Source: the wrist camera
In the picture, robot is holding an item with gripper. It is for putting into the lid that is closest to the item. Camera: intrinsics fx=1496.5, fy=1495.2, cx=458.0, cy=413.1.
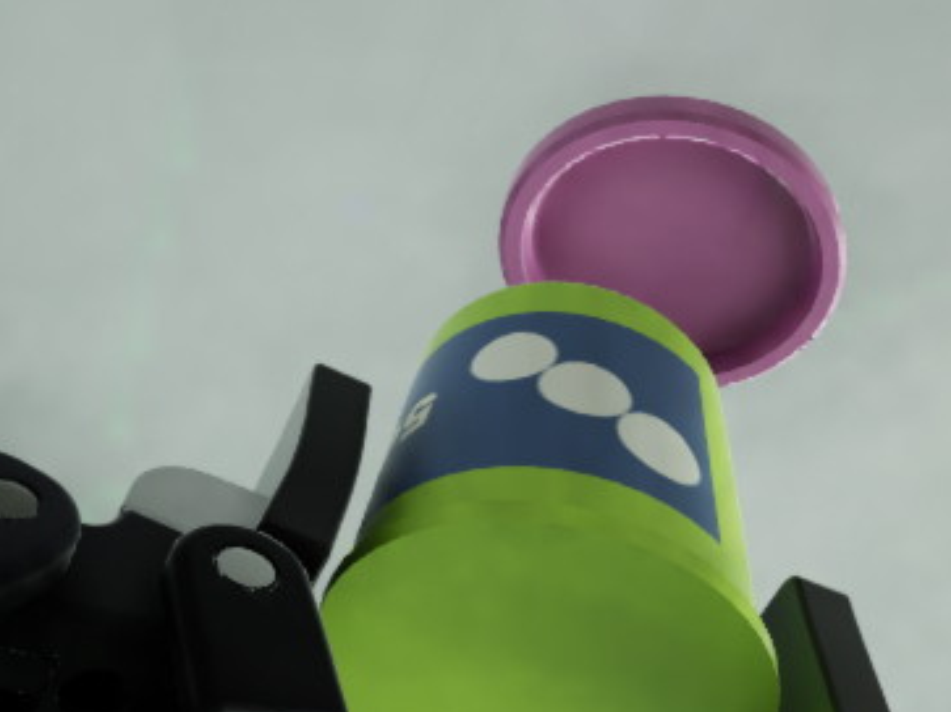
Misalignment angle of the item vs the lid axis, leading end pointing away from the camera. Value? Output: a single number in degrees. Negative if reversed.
-1
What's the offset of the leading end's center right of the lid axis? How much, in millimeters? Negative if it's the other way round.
-11.4
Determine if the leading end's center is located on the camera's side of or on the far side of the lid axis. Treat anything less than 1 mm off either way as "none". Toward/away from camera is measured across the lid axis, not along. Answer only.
Camera's side
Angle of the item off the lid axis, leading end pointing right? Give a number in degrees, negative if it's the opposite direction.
0
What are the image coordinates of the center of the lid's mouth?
[668, 263]
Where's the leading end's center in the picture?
[569, 396]
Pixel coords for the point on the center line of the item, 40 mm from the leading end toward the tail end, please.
[532, 633]
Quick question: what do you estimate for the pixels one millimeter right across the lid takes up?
6.9
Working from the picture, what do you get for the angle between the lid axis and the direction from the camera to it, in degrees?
33°
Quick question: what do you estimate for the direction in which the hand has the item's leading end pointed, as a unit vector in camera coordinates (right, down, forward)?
[0.15, -0.63, 0.76]
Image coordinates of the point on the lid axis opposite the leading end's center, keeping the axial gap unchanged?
[656, 436]
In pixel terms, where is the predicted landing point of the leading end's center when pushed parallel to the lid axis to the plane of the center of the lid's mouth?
[594, 228]
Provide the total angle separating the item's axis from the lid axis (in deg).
1°
